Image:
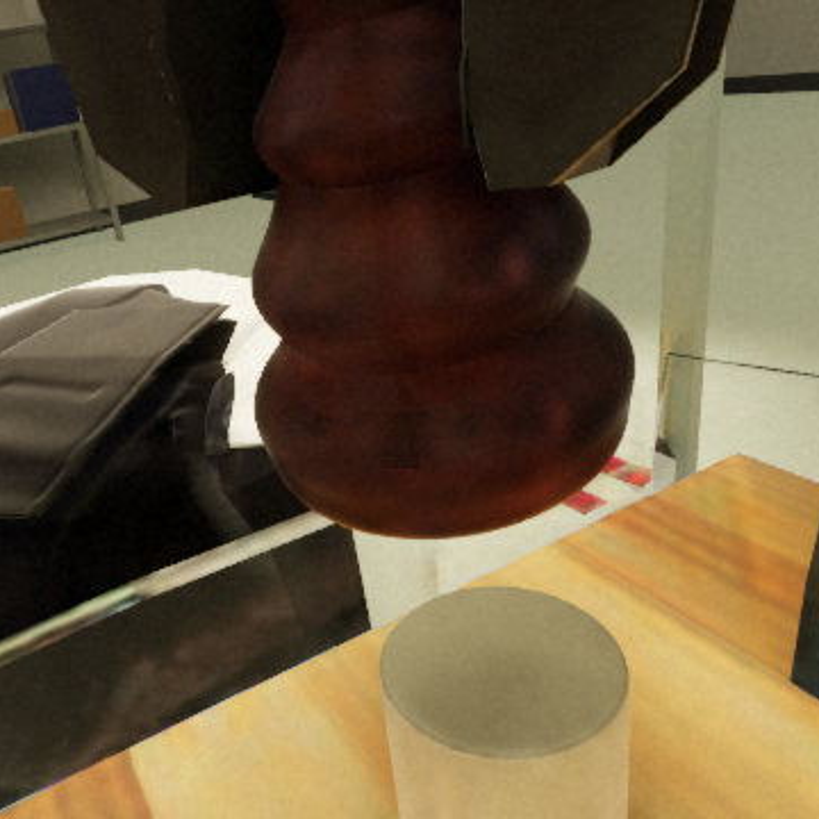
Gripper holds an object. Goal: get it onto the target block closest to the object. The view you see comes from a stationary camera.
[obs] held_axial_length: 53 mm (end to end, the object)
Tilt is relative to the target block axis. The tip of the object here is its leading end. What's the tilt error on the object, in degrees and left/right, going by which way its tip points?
3° right

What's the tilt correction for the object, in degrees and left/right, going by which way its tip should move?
3° left

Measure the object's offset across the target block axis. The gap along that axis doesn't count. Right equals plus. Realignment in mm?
3.8 mm

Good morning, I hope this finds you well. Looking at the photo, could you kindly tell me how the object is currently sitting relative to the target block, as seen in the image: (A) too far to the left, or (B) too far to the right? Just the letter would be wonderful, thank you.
A

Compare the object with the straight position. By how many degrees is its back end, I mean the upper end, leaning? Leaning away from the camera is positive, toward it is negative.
-8°

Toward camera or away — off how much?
6.0 mm toward the camera.
